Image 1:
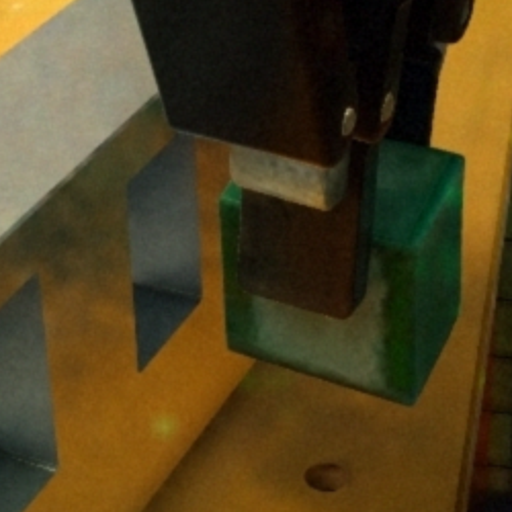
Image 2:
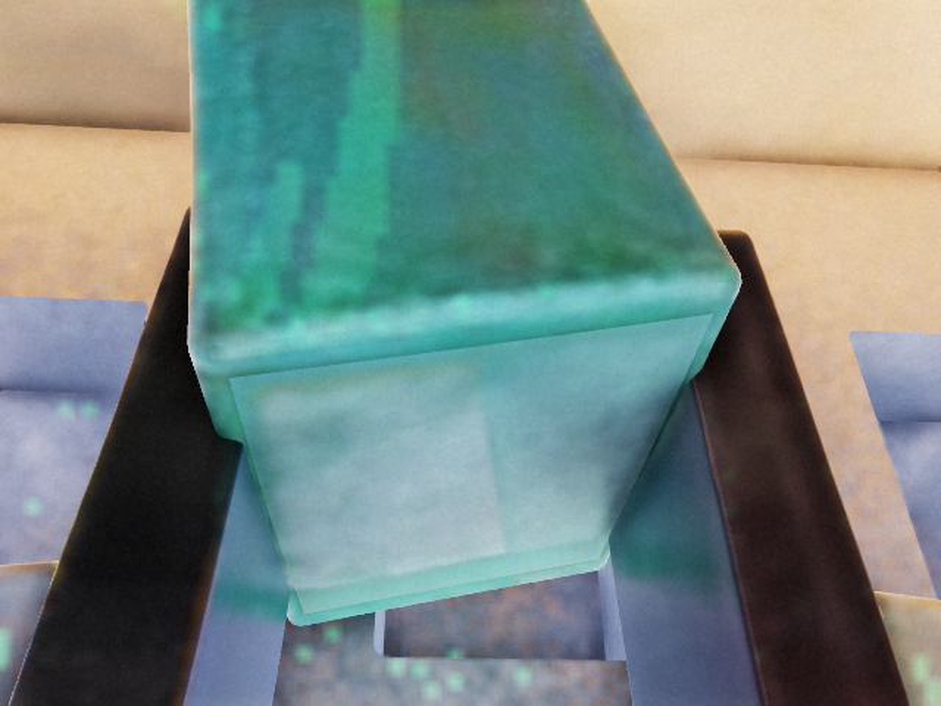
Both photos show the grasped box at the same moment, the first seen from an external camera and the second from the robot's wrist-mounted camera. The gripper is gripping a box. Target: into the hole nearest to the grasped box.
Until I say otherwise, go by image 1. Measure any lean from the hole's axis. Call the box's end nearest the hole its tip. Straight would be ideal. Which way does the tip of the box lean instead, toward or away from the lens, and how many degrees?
Toward the lens, 3°
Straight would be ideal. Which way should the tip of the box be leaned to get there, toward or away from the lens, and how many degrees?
Away from the lens, 3°
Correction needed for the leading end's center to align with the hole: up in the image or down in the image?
down
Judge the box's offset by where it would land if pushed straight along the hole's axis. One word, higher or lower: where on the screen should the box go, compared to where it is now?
lower
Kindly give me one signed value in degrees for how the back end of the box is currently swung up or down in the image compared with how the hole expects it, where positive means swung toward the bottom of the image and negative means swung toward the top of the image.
+3°
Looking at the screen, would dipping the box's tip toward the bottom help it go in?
Yes
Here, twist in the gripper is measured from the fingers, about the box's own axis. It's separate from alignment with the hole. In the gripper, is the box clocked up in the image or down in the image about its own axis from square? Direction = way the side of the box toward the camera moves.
down
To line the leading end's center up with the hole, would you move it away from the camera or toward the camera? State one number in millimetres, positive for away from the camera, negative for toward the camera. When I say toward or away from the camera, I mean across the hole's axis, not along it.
-9
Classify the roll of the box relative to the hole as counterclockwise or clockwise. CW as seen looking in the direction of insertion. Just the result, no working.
counterclockwise
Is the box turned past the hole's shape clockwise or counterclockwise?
counterclockwise
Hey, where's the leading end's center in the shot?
(247, 231)
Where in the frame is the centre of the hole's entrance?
(166, 246)
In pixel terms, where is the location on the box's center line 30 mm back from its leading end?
(396, 272)
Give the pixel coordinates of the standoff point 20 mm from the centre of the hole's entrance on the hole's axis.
(262, 267)
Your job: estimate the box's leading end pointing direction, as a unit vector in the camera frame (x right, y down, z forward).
[-0.86, -0.23, 0.45]
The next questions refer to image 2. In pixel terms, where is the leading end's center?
(412, 406)
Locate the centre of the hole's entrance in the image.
(511, 464)
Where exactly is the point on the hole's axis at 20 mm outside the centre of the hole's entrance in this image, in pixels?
(534, 369)
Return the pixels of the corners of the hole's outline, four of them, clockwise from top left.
(394, 311), (616, 320), (660, 662), (369, 656)
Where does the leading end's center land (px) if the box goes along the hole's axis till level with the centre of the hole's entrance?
(412, 459)
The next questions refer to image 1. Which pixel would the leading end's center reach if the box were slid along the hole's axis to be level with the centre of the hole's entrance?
(191, 219)
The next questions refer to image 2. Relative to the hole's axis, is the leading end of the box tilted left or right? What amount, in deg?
right, 1 deg
